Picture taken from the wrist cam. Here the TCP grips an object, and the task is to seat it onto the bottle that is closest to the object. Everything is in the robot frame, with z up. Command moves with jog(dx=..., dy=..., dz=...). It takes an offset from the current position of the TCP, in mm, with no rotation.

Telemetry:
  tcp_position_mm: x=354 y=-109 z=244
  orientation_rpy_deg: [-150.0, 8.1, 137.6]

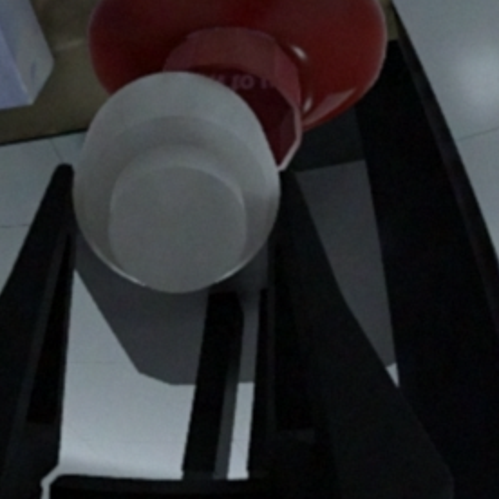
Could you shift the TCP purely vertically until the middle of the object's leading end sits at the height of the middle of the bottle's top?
jog(dx=0, dy=0, dz=-16)
